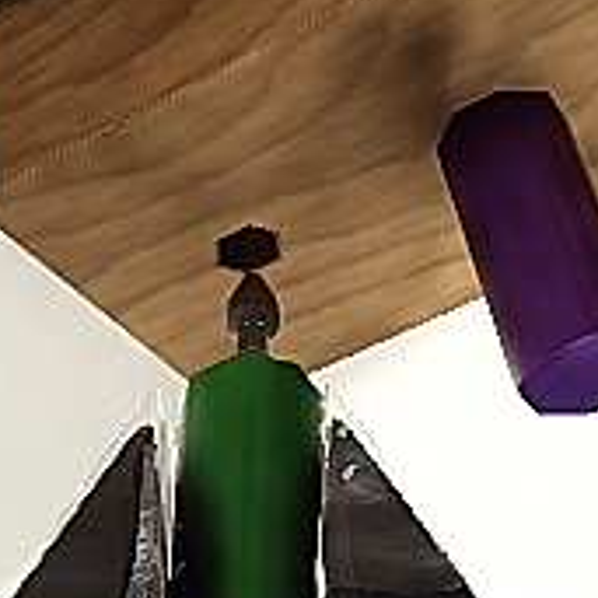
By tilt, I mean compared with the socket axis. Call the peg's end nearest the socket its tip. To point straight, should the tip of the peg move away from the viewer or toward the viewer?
toward
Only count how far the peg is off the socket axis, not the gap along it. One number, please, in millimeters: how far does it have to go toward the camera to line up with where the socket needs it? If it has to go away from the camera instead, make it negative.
-3.9 mm
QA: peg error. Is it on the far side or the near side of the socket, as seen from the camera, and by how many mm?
Near side, 3.9 mm
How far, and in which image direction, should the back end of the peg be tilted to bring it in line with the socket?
6° to the right
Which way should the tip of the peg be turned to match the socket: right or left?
Left
